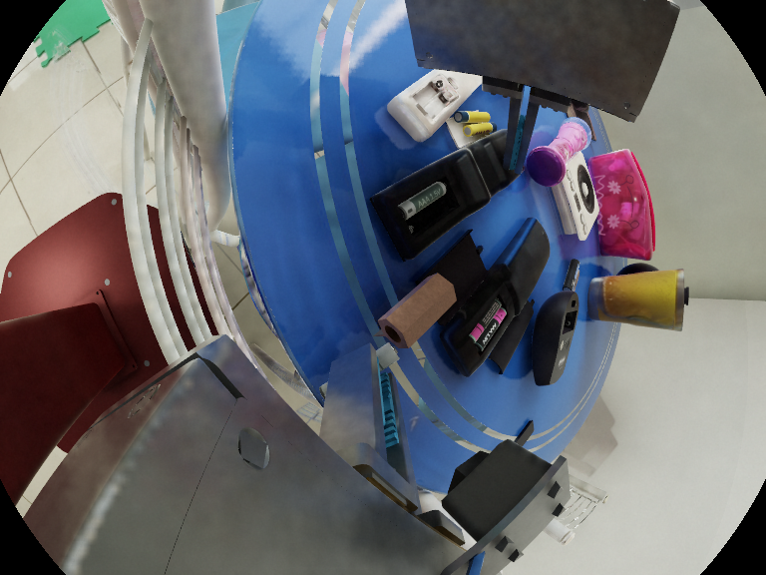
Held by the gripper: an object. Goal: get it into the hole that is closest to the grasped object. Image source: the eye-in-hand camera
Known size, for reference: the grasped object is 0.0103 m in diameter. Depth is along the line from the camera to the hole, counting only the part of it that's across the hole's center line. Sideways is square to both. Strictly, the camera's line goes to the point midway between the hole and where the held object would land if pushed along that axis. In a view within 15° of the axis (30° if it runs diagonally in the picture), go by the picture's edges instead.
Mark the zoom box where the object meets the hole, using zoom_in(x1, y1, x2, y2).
zoom_in(360, 310, 460, 410)
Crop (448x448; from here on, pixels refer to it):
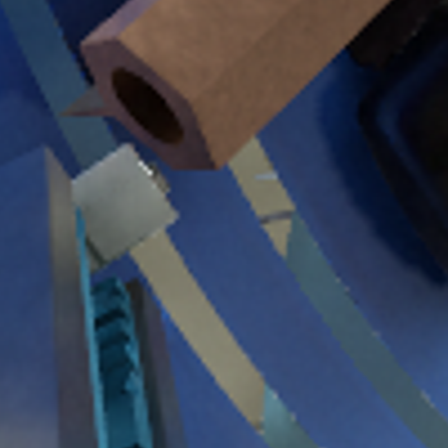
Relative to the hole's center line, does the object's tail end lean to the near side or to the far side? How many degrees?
Far side, 19 degrees
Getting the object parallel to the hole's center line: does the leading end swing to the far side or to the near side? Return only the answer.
Far side
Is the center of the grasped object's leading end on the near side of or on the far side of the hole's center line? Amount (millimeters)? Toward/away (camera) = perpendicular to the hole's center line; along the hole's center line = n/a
Near side, 4.4 mm
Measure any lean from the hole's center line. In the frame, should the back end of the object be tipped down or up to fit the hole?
down
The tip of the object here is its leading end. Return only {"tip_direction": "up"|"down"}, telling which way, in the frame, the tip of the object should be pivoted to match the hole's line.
{"tip_direction": "up"}
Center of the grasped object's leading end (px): (161, 174)
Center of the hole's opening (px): (146, 107)
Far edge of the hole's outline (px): (134, 119)
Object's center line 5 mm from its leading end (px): (125, 199)
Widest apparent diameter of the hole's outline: 100 px
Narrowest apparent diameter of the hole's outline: 36 px
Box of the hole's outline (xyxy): [110, 68, 183, 145]
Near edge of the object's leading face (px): (161, 173)
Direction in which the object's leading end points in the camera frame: [0.83, -0.55, 0.09]
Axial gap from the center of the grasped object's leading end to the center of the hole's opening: 5.9 mm
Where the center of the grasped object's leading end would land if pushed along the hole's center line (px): (197, 141)
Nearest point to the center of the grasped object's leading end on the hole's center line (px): (111, 139)
